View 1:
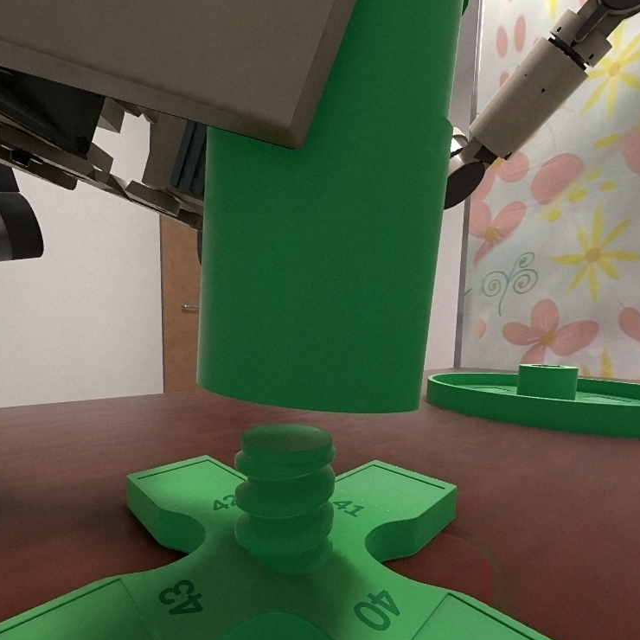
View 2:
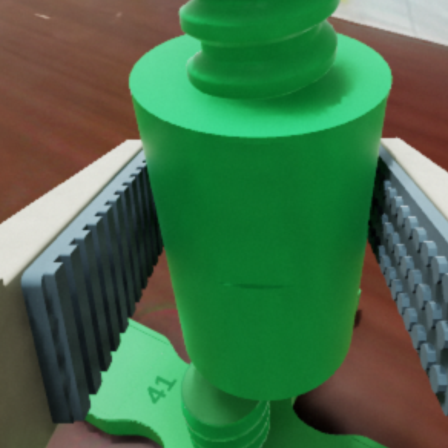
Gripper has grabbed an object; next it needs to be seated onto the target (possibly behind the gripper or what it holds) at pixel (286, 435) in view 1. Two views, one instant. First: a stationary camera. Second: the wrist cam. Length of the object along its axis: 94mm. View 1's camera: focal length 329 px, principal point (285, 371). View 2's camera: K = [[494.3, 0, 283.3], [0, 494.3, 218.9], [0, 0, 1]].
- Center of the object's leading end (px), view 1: (312, 385)
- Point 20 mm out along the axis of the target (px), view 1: (288, 350)
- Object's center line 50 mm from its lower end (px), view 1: (336, 95)
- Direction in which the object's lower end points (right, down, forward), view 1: [-0.07, 0.99, 0.12]
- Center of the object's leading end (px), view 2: (268, 322)
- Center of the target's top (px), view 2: (222, 383)
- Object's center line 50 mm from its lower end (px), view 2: (263, 156)
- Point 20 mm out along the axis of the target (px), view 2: (215, 341)
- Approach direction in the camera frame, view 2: [-0.01, 0.71, 0.70]
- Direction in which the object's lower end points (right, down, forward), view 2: [0.00, 0.76, 0.66]
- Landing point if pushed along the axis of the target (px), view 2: (269, 352)
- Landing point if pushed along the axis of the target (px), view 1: (310, 457)
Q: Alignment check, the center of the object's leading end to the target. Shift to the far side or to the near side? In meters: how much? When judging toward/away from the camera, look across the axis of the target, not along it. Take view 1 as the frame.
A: Far side, 0.0140 m
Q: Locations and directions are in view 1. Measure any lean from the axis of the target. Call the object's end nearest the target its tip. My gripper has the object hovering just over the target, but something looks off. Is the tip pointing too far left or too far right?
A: Too far left.
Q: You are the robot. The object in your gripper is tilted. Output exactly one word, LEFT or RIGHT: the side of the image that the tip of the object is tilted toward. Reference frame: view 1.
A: LEFT
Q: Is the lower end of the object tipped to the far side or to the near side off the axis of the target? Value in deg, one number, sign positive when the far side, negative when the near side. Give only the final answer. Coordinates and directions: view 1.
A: 1
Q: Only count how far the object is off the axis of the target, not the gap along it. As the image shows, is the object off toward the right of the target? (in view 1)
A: Yes
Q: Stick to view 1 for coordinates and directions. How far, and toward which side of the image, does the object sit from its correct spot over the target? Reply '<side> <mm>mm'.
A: right 5.1mm
